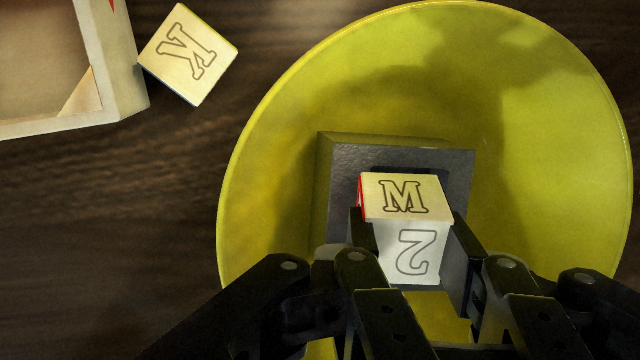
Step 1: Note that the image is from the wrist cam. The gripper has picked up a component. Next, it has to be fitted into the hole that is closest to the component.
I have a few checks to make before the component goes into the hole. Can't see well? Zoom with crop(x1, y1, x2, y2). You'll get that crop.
crop(240, 30, 490, 280)
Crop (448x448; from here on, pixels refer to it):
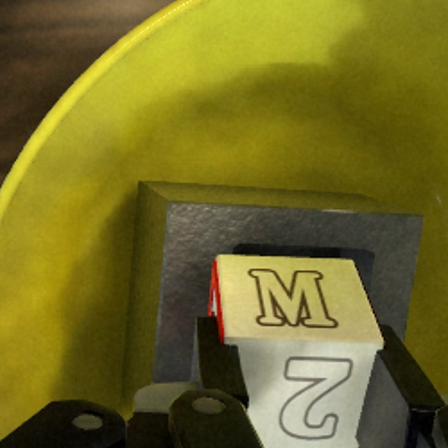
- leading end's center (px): (276, 311)
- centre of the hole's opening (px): (296, 316)
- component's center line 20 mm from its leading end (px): (288, 365)
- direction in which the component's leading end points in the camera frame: [0.02, -0.51, 0.86]
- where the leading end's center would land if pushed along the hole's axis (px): (257, 296)
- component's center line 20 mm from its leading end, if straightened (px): (310, 339)

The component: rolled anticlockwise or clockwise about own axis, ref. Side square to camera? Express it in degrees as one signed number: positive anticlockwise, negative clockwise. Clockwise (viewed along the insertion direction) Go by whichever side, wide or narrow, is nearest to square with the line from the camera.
-17

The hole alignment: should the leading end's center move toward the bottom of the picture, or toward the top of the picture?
down

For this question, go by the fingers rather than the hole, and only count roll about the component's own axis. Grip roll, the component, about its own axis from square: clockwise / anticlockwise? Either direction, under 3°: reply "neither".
neither

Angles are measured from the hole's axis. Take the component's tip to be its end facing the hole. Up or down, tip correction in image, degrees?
Down 17°

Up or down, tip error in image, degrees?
Up 17°

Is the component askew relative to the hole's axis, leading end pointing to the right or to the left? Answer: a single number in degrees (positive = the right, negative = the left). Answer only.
12

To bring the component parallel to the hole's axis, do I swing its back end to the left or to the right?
right

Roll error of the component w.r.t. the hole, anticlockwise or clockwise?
anticlockwise

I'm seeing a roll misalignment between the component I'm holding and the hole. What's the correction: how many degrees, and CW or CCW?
5° CW
